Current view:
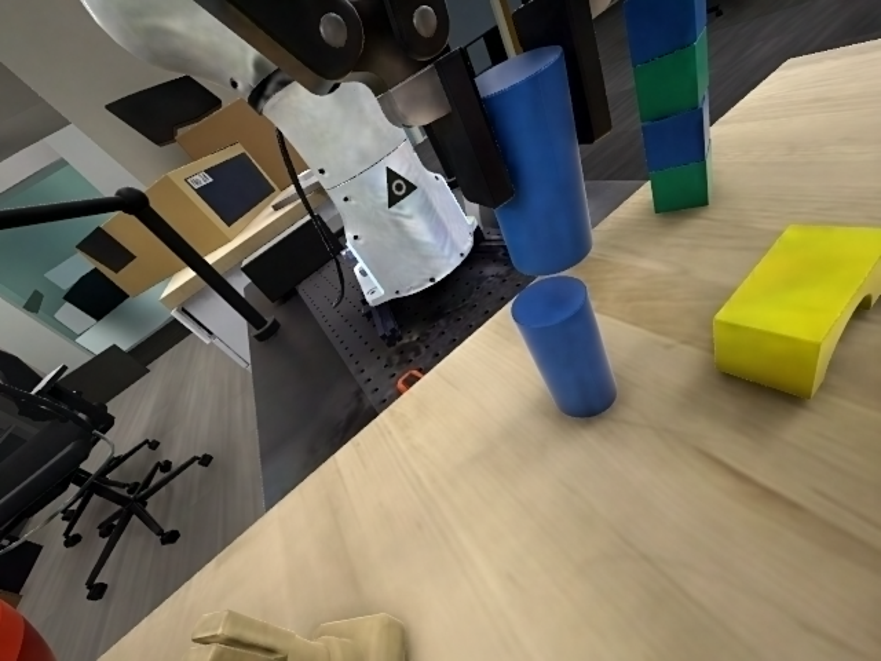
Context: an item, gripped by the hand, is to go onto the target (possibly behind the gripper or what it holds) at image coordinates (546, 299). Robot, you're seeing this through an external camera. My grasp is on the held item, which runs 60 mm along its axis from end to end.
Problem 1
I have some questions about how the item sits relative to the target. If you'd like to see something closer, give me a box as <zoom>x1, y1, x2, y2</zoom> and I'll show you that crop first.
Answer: <zoom>380, 110, 730, 460</zoom>
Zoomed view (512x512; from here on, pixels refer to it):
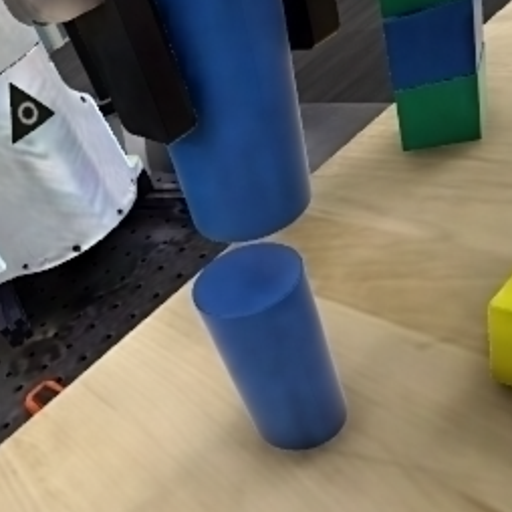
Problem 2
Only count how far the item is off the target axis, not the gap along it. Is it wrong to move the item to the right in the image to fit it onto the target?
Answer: Yes
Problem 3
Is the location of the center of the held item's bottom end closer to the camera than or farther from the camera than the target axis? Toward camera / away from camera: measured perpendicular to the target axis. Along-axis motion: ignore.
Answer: Farther
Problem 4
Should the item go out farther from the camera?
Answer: No
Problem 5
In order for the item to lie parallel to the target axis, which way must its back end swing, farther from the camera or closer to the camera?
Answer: Farther
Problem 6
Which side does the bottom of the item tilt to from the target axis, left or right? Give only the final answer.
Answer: Left
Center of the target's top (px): (244, 277)
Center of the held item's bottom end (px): (250, 205)
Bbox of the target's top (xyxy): [190, 241, 302, 316]
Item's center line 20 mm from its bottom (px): (232, 136)
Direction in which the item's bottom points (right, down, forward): [0.40, 0.65, 0.64]
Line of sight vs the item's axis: 54.4 degrees
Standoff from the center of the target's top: 15 mm
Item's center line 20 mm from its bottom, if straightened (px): (225, 135)
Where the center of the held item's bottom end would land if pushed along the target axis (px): (266, 249)
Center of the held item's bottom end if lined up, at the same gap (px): (227, 233)
